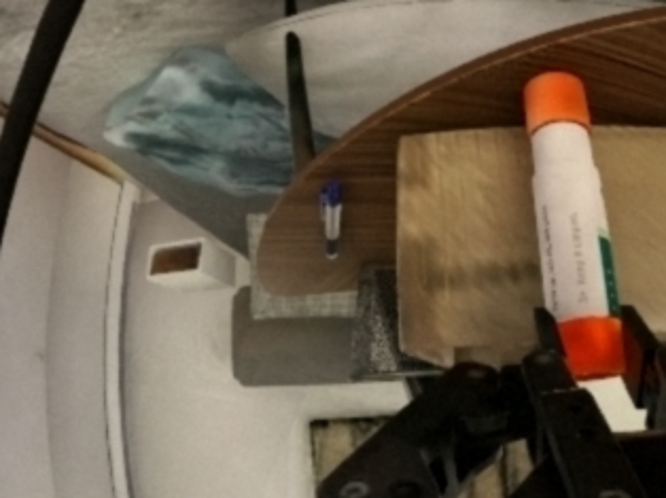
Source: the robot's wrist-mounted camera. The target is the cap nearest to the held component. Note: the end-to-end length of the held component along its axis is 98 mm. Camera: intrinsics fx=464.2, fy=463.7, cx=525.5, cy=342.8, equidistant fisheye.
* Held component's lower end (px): [560, 138]
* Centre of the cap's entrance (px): [559, 135]
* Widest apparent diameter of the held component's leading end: 56 px
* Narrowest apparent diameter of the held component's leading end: 32 px
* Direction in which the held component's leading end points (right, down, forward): [-0.09, -0.98, 0.18]
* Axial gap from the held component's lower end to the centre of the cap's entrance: 1.9 mm
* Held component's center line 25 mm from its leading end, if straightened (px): [567, 192]
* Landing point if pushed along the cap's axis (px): [559, 135]
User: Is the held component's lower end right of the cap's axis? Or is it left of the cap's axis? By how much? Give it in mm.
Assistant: 0.2 mm left
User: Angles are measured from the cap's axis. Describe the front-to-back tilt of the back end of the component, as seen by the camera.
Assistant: Leaning toward the camera
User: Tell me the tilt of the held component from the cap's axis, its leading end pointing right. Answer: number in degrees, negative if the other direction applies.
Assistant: -0.7
